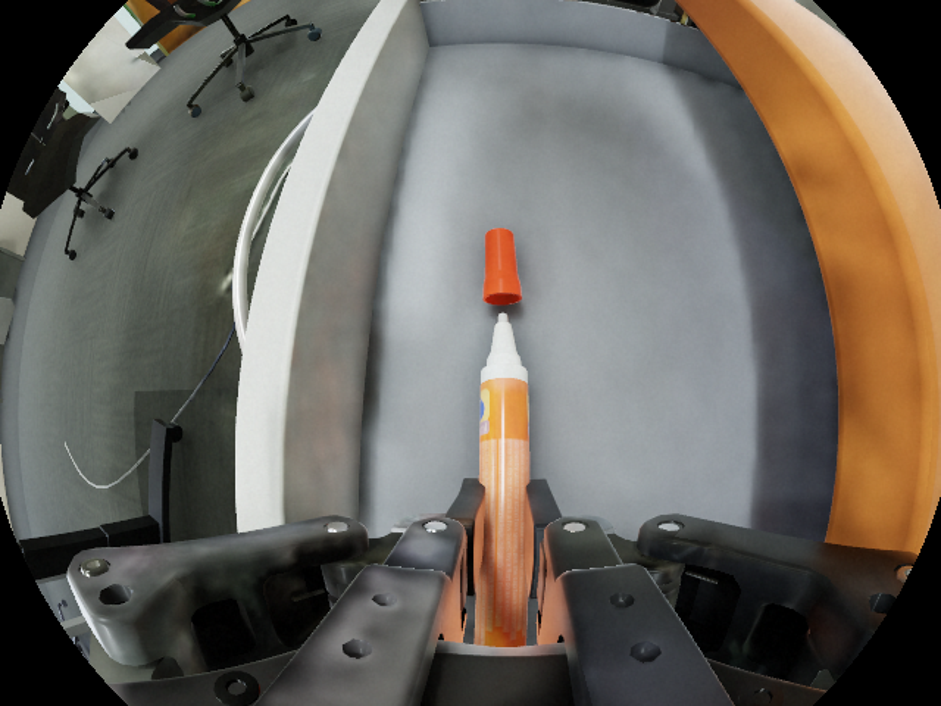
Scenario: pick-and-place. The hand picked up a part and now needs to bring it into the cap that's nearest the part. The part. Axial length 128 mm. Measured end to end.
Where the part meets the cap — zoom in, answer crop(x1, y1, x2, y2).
crop(430, 260, 580, 410)
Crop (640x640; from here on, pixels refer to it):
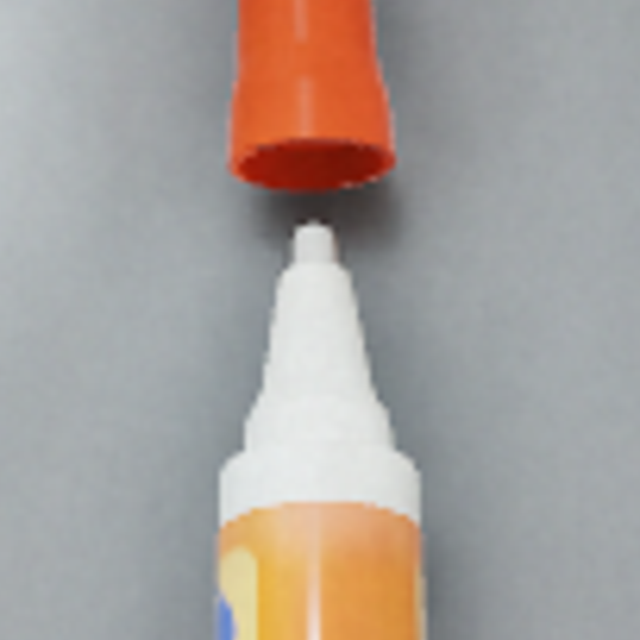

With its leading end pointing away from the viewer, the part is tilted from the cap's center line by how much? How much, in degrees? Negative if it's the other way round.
+16.3

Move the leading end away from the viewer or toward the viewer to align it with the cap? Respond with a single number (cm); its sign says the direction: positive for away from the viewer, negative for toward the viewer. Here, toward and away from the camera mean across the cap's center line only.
-0.44

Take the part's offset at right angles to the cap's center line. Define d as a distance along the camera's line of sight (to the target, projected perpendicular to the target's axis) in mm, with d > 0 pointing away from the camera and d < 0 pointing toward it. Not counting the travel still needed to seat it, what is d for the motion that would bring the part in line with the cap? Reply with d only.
-4.4

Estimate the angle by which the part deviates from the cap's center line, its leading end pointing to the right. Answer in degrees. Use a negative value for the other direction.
+0.9

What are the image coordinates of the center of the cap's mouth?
(312, 166)

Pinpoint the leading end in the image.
(314, 230)

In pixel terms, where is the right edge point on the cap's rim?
(386, 163)

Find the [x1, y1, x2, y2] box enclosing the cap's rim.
[238, 141, 386, 188]

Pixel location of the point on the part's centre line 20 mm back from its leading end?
(318, 437)

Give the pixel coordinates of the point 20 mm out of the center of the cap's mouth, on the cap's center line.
(321, 395)

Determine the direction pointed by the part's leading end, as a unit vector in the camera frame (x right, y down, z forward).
[0.03, -0.90, 0.44]

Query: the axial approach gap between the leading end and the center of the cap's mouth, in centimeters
0.44

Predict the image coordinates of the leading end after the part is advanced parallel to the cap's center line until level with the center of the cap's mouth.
(312, 182)
